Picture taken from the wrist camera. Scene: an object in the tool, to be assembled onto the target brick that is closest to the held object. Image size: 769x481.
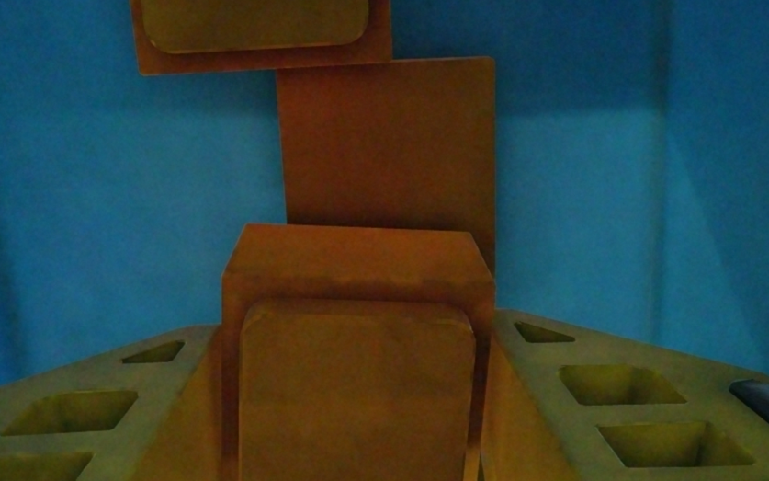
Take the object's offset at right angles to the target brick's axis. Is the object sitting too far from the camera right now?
Yes
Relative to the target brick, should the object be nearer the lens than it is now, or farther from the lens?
Nearer
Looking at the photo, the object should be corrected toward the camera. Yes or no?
Yes
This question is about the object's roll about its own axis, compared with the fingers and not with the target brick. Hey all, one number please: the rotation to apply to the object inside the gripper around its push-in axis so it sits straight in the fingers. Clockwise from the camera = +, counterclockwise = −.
-5°
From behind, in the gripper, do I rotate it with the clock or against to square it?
against
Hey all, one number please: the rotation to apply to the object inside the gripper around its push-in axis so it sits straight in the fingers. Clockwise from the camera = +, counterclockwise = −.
-5°
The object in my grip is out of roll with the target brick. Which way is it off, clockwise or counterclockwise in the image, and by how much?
Clockwise, by 5°.
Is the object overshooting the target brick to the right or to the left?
left
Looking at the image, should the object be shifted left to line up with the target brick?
No
